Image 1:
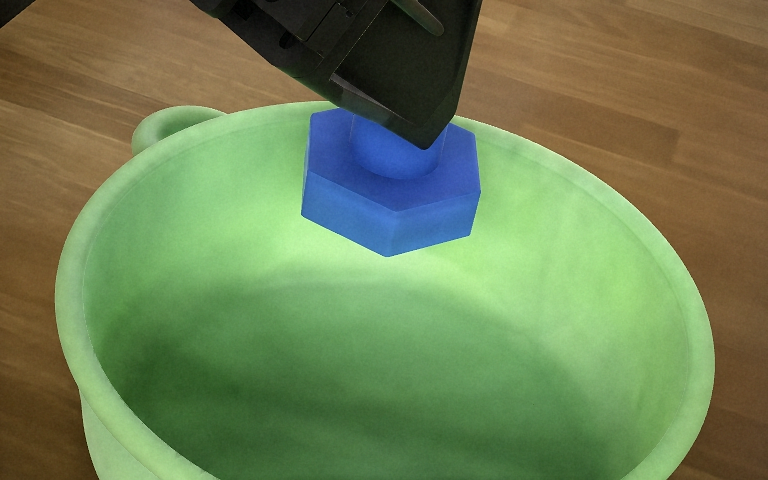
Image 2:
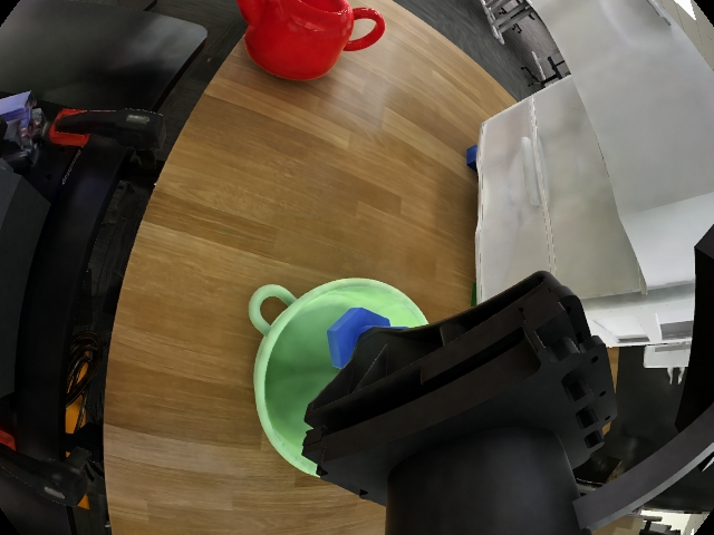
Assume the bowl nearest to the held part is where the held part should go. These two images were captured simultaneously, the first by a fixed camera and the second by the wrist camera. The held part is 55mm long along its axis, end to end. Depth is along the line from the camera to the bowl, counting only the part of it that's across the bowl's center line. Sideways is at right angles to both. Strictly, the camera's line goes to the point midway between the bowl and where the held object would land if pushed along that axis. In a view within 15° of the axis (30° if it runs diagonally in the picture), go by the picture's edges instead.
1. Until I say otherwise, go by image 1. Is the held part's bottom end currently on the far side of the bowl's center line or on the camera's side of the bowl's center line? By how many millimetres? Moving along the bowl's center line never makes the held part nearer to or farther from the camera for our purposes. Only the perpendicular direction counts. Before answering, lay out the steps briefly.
Image 1: leading end at (385, 196), bowl at (390, 283)
Image 2: leading end at (356, 341), bowl at (363, 384)
Let g be the gap along the axis, d the offset away from image 1's camera, and s the offset to the right in image 1
s ≈ -5.0 mm
In image 1 it looks 21.5 mm out along the axis: 0.76 g + 0.65 d + 0.01 s = 21.5
In image 2 it looks -26.8 mm across the axis (down is positive): -0.9 d - 0.44 s = -26.8
Solving: g = 0.8 mm, d = 32.2 mm
Final answer: 32.2 mm to the far side
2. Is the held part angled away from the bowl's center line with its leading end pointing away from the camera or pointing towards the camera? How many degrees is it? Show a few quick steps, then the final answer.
Leading end at (385, 196)
10 mm back along its center line: (391, 165)
If it were straight, that would be at (391, 165)
The difference has a component of 0.0 px away from the camera
At about 2.35 px/mm, that's 0.0 / 2.35 = 0.0 mm
Its tail end leans asin(0.0 / 10) = 0° that way
Final answer: 0°
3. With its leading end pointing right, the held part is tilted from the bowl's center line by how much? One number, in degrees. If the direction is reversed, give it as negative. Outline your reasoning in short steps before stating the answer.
Leading end at (385, 196)
10 mm back along its center line: (391, 165)
If it were straight, that would be at (391, 165)
The difference has a component of 0.5 px right
At about 4.0 px/mm, that's 0.5 / 4.0 = 0.1 mm
Its tail end leans asin(0.1 / 10) = 1° that way, so its leading end points left
Final answer: -1
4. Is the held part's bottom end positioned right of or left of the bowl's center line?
Left
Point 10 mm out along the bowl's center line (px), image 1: (396, 251)
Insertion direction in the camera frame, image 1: [-0.14, 0.76, 0.63]
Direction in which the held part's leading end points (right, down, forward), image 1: [-0.15, 0.76, 0.63]
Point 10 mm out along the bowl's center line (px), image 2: (371, 387)
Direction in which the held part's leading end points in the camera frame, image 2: [-0.52, 0.15, 0.84]
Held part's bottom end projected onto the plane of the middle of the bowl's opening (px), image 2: (355, 341)
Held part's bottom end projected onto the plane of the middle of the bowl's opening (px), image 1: (385, 198)
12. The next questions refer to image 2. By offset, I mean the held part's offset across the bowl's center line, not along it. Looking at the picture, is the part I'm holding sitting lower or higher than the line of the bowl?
higher
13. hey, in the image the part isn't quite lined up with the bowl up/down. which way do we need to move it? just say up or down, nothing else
down
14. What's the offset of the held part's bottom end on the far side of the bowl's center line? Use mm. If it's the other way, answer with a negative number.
-15.4
